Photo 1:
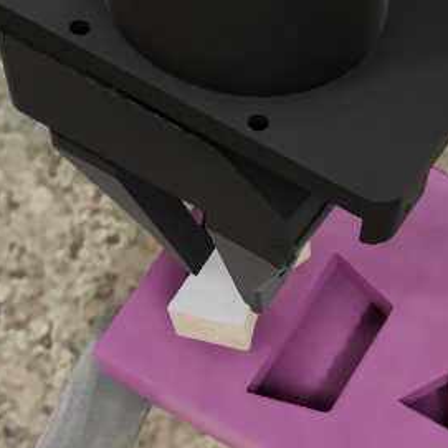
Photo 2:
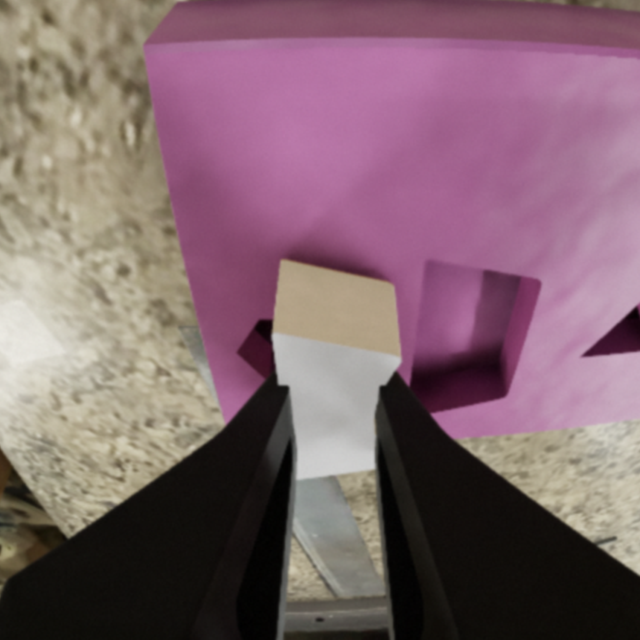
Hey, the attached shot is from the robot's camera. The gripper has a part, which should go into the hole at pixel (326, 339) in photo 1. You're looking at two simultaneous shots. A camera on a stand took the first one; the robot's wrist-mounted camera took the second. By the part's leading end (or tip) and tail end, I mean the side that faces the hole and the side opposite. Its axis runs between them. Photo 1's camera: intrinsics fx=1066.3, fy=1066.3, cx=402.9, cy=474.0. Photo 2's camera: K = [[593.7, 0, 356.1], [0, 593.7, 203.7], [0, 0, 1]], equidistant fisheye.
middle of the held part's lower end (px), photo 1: (250, 285)
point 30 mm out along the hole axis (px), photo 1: (327, 297)
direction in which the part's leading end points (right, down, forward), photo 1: [-0.06, 0.27, 0.96]
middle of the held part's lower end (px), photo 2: (339, 347)
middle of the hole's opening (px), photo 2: (470, 348)
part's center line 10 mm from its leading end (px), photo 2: (339, 386)
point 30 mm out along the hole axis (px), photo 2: (495, 470)
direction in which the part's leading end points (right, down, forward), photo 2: [-0.02, -0.58, 0.82]
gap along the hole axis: 1.0 mm
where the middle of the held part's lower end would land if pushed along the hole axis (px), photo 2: (339, 344)
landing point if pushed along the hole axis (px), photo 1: (250, 287)
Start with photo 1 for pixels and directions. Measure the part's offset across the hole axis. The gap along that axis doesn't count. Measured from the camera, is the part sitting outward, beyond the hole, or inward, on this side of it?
Outward
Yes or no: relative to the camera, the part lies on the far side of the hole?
Yes
